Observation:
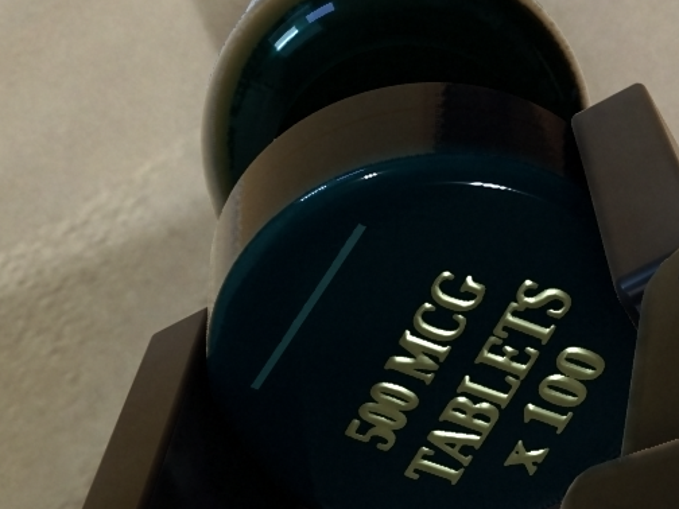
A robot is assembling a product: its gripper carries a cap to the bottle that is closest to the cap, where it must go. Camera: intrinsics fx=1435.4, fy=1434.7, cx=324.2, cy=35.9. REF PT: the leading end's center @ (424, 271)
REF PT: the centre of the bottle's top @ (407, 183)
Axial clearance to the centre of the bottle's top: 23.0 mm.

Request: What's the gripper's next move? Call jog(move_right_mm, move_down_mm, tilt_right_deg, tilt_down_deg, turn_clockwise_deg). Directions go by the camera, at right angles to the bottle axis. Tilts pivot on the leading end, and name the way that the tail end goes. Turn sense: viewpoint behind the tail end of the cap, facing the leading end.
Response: jog(-0.5, -3.5, -2, -19, 0)
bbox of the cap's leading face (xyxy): [210, 80, 636, 440]
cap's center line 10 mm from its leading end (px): (435, 335)
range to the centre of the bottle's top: 15.7 cm
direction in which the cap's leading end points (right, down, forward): [-0.03, -0.41, 0.91]
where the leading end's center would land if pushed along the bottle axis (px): (411, 215)
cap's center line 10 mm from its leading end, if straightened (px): (431, 301)
